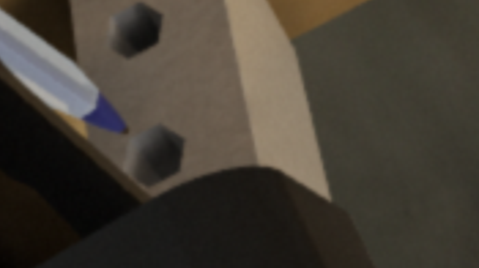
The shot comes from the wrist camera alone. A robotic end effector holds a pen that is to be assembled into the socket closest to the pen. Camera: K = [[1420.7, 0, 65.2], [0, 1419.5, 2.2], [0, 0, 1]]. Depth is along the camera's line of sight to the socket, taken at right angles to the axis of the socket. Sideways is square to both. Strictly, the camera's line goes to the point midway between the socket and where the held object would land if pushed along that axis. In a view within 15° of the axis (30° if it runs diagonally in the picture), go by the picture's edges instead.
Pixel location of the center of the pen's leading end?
(127, 131)
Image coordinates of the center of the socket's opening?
(153, 155)
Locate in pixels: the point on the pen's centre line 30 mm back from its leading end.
(17, 55)
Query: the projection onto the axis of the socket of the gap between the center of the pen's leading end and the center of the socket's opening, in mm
15.2 mm
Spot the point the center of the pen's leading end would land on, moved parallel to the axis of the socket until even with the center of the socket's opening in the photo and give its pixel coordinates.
(162, 174)
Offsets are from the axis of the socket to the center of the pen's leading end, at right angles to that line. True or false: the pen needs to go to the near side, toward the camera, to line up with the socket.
False
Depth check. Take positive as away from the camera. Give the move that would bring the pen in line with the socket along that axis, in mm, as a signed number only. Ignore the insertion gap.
+4.0
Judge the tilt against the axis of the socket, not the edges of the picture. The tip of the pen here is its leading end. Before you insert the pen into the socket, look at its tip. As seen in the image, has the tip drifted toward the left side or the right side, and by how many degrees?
The right side, 10 degrees
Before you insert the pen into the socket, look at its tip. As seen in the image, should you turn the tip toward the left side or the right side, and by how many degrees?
The left side, 10 degrees
